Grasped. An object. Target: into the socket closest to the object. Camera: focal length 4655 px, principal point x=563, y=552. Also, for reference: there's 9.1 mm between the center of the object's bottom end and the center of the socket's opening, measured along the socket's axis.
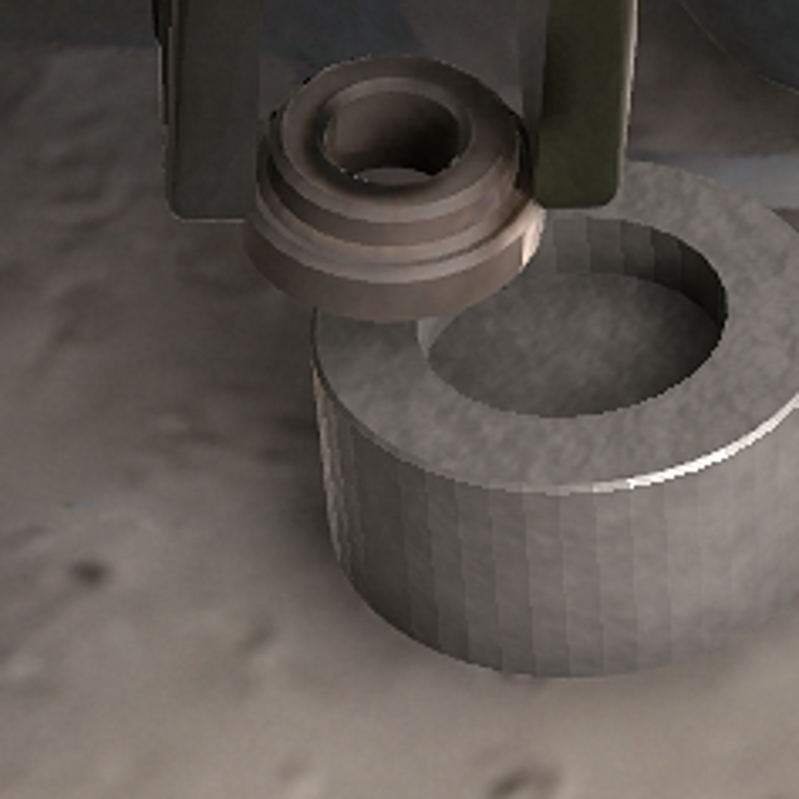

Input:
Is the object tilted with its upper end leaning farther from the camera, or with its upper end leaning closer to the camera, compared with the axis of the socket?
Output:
closer
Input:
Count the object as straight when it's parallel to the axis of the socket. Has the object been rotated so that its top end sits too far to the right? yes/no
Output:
yes
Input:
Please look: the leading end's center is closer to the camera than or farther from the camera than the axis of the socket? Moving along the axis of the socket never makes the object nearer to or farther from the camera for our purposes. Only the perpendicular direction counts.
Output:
farther
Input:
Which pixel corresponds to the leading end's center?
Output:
x=390, y=220
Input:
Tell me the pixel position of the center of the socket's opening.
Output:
x=572, y=314
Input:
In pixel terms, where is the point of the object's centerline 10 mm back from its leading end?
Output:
x=393, y=129
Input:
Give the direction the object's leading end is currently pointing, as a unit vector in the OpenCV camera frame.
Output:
[-0.05, 0.68, 0.73]
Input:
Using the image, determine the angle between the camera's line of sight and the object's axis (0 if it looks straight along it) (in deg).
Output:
46.7
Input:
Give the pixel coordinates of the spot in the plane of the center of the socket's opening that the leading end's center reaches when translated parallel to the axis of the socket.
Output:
x=398, y=306
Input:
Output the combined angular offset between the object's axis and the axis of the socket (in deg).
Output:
7.7
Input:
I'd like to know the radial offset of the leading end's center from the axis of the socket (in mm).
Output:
14.6
